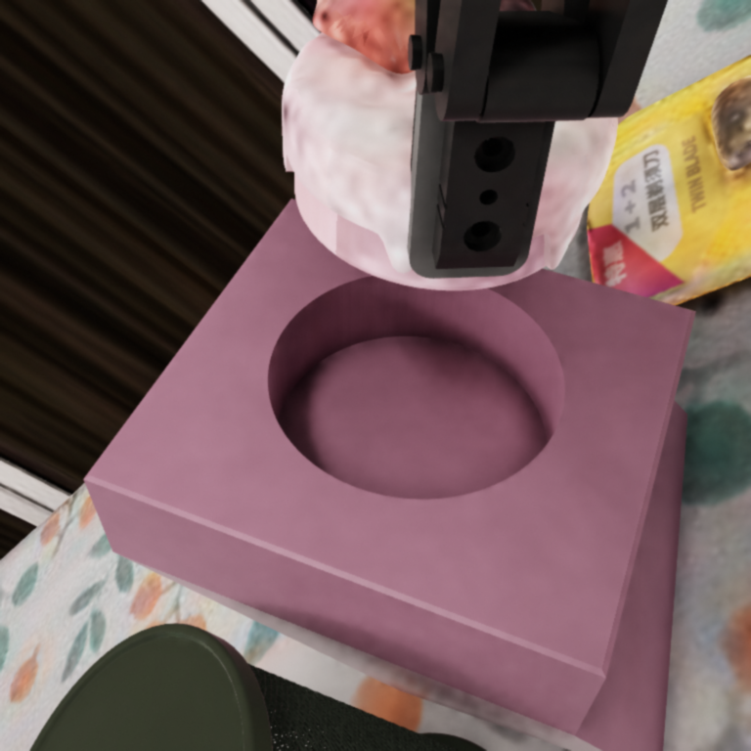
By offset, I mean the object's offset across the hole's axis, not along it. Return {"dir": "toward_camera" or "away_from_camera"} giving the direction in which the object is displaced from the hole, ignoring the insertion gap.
{"dir": "away_from_camera"}

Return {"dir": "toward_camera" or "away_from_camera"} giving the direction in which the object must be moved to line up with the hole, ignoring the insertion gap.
{"dir": "toward_camera"}

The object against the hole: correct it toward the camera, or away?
toward the camera

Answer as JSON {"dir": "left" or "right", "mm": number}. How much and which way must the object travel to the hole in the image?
{"dir": "left", "mm": 1.4}

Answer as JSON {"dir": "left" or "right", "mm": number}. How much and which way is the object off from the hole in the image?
{"dir": "right", "mm": 1.4}

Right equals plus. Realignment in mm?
-1.4 mm

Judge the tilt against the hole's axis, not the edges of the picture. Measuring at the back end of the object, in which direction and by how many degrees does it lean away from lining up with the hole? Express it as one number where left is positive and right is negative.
-2°

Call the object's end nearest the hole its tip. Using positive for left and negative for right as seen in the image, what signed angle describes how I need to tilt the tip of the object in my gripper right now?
-2°
